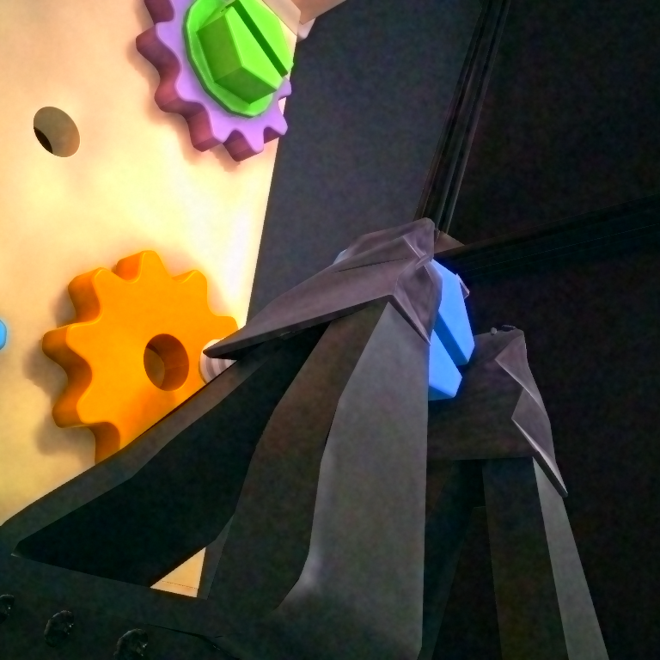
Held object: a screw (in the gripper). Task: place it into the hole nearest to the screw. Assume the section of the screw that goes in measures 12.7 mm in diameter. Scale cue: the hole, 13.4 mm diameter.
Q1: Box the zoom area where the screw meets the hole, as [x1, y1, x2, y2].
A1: [110, 290, 270, 450]
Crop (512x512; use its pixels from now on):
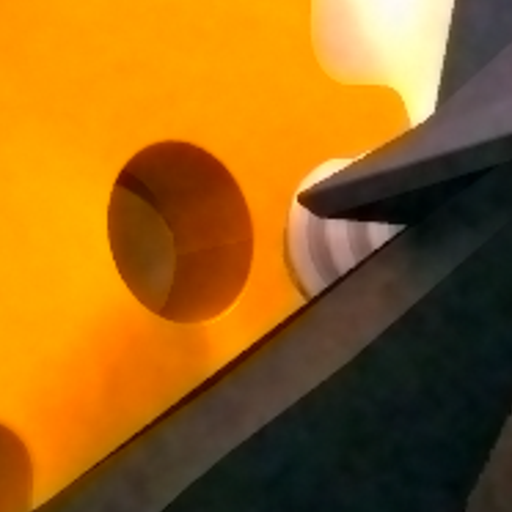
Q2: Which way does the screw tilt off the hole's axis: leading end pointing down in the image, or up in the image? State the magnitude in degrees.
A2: up, 1°
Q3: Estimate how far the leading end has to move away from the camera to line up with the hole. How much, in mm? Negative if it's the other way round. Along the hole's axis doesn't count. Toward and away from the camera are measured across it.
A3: -2.7
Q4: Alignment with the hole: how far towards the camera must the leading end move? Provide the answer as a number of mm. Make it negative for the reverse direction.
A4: 2.7
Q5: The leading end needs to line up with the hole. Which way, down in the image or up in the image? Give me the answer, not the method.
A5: up
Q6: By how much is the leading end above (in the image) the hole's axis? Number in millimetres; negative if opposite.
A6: -2.6
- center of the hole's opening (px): (183, 231)
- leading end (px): (332, 235)
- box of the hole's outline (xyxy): [109, 142, 253, 323]
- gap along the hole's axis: 12.2 mm
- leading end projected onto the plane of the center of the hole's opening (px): (218, 260)
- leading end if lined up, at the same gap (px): (297, 205)
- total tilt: 2°
